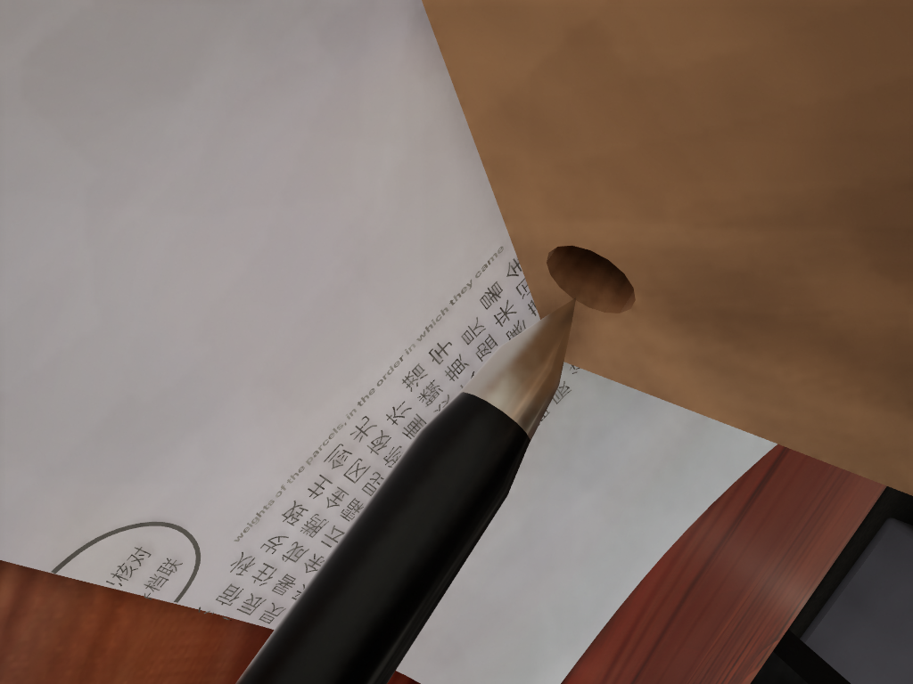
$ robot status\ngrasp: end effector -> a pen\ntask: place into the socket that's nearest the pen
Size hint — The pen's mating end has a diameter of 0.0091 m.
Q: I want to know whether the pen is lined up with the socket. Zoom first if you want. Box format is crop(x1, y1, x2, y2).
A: crop(390, 160, 760, 530)
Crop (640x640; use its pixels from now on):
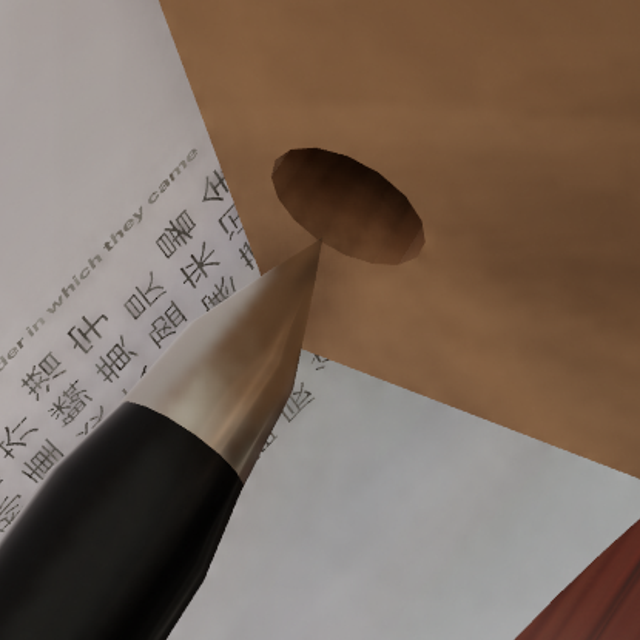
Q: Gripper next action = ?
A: It's lined up and straight, so guide it straight in.
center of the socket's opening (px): [345, 208]
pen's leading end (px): [322, 237]
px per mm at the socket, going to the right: 17.5
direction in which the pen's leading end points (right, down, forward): [0.57, -0.77, 0.30]
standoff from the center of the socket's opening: 2.2 mm
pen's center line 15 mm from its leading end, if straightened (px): [183, 447]
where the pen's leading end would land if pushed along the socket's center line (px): [341, 209]
